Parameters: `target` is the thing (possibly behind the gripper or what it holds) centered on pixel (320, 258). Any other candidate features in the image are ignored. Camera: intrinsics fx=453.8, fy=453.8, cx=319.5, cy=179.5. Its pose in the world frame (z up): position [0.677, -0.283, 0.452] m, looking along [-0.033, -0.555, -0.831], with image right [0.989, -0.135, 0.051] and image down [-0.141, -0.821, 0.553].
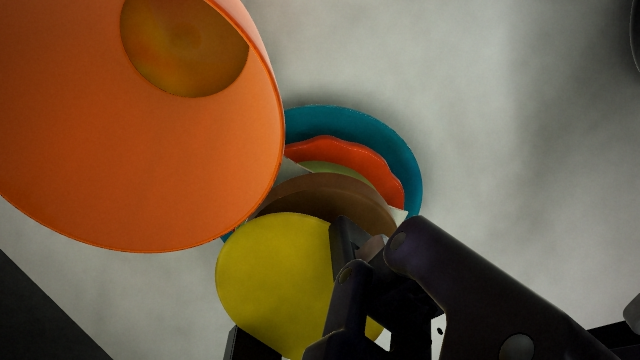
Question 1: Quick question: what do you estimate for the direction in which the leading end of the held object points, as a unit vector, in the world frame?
[-0.04, -0.27, -0.96]
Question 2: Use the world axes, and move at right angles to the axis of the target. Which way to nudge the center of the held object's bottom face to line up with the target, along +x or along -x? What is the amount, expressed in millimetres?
8 mm +x
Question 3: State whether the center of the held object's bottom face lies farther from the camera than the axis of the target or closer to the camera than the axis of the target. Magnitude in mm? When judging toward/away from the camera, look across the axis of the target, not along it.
0 mm
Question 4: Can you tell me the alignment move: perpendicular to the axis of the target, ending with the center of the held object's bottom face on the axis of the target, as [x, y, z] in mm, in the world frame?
[7.6, -1.2, 0.0]
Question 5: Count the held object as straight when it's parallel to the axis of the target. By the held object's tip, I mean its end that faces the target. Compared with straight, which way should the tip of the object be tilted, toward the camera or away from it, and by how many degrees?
Toward the camera, 16°
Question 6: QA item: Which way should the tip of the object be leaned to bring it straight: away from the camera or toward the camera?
The tip should be leaned 16° toward the camera.
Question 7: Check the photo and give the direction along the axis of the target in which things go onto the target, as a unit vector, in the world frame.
[0.00, 0.00, -1.00]
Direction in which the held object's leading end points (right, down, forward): [-0.05, -0.31, 0.95]
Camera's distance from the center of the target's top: 18.7 cm
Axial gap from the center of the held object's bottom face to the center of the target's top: 16 mm
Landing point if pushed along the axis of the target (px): (301, 259)
